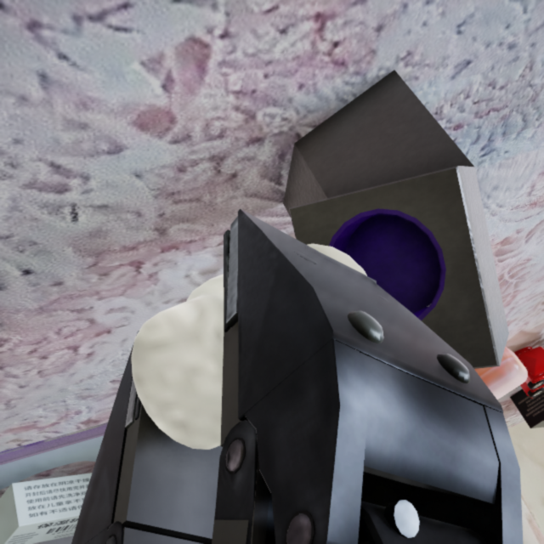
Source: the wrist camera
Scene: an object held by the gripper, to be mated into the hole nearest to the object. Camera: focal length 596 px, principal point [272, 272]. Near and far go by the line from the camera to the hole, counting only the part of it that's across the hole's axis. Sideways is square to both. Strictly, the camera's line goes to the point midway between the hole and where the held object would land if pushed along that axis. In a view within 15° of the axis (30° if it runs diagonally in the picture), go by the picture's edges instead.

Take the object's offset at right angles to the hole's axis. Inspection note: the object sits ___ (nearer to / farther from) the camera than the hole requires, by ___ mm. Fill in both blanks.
Farther from, 3.6 mm
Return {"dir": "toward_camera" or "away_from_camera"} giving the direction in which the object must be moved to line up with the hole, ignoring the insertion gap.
{"dir": "toward_camera"}
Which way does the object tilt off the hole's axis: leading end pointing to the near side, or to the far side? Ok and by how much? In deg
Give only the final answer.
near side, 10.8°
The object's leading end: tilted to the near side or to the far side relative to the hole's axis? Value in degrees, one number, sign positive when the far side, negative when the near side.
-10.8
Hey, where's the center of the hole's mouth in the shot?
[382, 270]
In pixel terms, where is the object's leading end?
[324, 303]
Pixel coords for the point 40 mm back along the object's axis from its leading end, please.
[195, 375]
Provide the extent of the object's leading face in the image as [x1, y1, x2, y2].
[273, 243, 381, 362]
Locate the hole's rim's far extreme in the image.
[336, 296]
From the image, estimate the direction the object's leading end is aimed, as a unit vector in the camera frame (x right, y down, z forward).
[0.56, -0.23, 0.79]
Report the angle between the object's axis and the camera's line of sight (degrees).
34.2°
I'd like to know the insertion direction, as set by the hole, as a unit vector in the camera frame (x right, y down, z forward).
[0.42, -0.15, 0.89]
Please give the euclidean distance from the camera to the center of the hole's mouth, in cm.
15.5 cm
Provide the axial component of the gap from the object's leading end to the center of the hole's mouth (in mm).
34.8 mm
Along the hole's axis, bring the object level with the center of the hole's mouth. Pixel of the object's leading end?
[370, 277]
